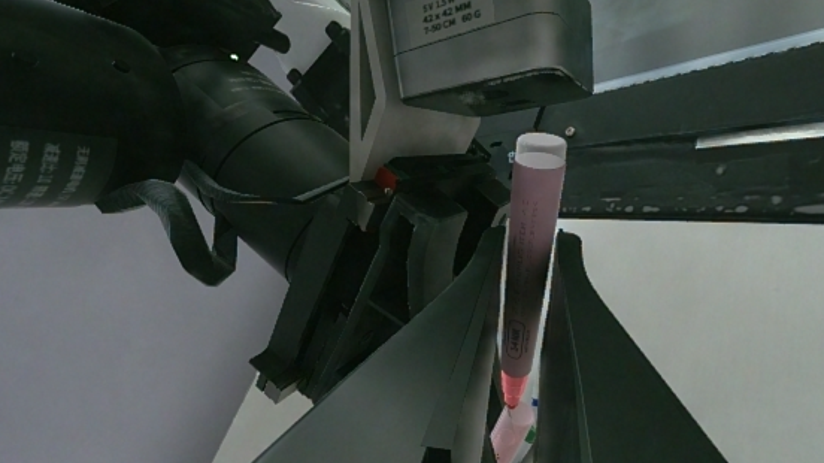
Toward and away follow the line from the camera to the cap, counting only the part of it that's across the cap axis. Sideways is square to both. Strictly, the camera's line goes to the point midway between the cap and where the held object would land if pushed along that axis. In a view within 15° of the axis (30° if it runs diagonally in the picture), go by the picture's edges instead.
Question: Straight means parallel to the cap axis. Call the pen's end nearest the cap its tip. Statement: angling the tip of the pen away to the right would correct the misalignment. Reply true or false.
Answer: false
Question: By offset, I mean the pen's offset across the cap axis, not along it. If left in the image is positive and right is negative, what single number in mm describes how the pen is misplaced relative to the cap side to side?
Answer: +4.0 mm
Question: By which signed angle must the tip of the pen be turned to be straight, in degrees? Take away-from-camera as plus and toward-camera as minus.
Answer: -14°
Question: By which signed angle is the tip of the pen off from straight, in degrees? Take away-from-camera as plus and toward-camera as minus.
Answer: +14°
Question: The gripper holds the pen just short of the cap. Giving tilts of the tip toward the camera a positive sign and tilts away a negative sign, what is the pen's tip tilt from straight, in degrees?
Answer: -14°
